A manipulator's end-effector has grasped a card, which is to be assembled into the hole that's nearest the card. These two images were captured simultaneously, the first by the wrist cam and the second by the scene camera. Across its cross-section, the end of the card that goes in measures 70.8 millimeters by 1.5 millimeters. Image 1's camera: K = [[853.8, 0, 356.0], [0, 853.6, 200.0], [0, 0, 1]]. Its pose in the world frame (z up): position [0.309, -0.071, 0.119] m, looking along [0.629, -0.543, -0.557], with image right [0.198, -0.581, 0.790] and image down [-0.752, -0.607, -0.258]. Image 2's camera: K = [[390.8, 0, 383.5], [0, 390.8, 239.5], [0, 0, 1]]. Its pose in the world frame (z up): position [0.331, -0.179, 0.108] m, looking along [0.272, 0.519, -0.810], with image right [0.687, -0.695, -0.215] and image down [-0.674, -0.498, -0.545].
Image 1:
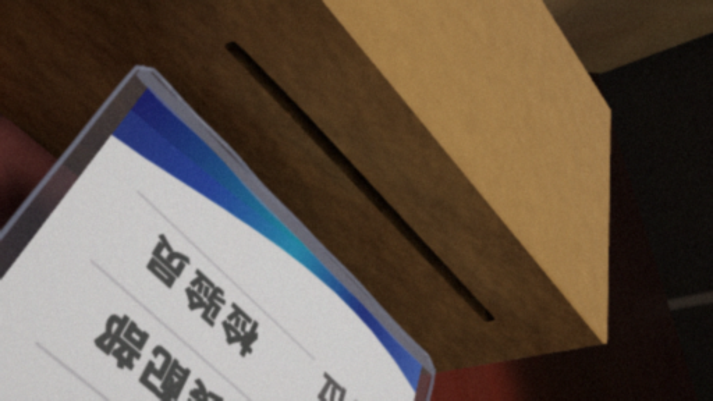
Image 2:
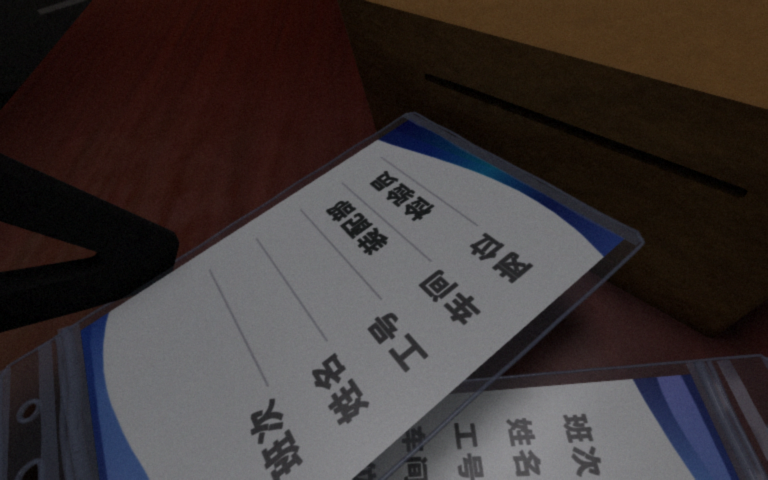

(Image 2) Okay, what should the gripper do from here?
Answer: Tilt the card's tail end 9° to the right, pivoting on its leading end. Roll it 5° clockwise, as seen from its tail end. Shift the card 1.7 mm to the right and 10.3 mm toward the viewer. Then guide it straight in.
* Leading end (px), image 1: (304, 226)
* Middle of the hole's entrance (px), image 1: (379, 201)
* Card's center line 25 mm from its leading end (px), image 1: (251, 350)
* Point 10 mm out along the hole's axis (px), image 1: (367, 250)
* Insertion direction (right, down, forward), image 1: [0.20, -0.75, 0.63]
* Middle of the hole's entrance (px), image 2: (549, 121)
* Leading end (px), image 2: (502, 159)
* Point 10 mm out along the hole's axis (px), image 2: (522, 150)
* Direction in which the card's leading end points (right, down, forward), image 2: [0.79, -0.57, 0.24]
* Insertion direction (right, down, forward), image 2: [0.69, -0.67, 0.27]
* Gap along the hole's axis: 7.3 mm
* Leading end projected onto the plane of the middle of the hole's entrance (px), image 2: (521, 140)
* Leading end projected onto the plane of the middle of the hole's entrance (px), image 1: (315, 191)
